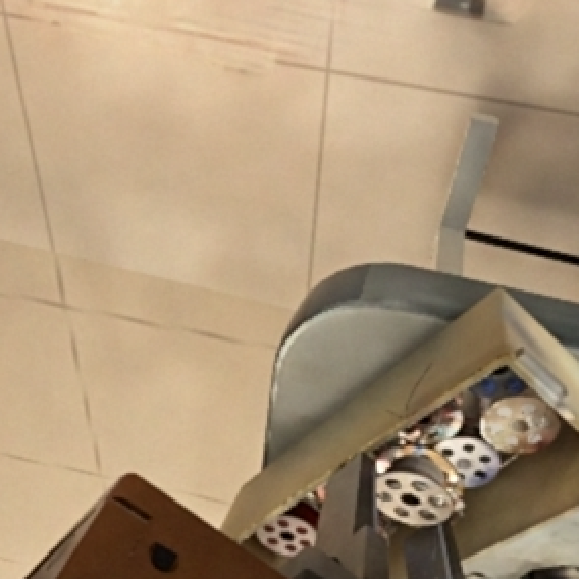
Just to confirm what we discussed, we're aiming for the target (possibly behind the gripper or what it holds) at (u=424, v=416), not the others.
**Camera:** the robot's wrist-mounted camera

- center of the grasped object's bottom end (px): (417, 470)
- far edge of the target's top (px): (421, 444)
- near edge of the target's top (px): (427, 387)
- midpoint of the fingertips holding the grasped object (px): (389, 503)
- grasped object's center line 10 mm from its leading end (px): (410, 496)
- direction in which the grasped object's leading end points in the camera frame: [0.27, -0.64, 0.72]
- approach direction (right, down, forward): [0.16, -0.57, 0.80]
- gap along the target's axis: 23 mm
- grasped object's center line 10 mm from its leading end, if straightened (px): (414, 495)
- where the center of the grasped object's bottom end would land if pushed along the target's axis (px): (422, 420)

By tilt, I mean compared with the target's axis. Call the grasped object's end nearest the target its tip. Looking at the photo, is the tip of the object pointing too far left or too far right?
It's pointing too far right.

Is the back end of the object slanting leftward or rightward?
It slants leftward.
